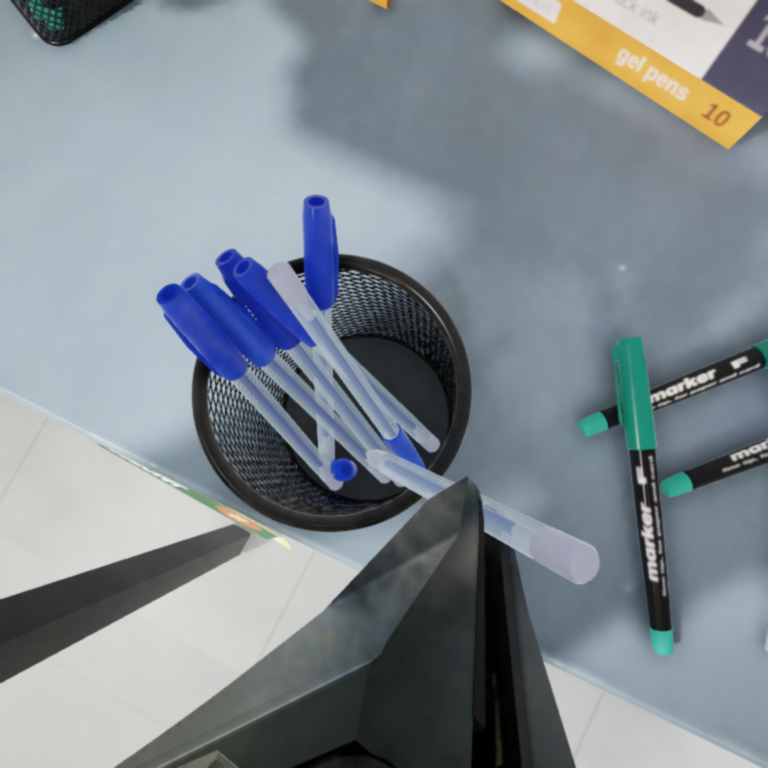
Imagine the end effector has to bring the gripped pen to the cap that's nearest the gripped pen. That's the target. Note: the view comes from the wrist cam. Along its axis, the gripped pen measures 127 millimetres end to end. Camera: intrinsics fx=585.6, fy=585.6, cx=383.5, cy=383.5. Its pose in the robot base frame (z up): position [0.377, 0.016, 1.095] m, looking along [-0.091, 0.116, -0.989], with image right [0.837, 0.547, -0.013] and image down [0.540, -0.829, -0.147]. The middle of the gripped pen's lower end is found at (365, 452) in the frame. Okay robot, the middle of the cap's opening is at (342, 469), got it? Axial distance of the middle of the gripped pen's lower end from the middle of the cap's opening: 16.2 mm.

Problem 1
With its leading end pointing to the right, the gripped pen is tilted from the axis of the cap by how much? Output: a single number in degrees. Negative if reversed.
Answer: -20.7
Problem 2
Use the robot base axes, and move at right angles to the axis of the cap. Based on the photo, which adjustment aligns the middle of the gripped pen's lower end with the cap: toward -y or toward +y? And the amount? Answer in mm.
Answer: 11 mm -y
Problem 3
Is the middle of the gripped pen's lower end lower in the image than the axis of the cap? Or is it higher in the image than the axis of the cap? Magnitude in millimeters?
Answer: 7 mm higher
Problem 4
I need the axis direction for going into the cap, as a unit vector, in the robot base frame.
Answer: [0.00, 0.00, -1.00]
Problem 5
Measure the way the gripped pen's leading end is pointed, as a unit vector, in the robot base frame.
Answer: [-0.40, -0.04, -0.92]
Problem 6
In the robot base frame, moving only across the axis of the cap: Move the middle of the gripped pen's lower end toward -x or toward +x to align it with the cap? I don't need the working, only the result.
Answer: -x
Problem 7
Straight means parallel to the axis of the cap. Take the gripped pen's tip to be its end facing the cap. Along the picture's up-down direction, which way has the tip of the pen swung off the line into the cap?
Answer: Upward
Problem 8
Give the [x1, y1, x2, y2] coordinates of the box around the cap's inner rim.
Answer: [332, 460, 351, 479]
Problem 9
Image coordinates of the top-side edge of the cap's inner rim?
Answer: (342, 460)
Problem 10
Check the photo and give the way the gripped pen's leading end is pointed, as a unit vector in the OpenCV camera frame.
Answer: [-0.34, -0.05, 0.94]
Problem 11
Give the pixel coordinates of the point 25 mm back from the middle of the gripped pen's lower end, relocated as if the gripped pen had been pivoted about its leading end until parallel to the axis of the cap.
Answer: (362, 450)
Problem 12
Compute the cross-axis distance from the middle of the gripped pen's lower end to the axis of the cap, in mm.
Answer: 12
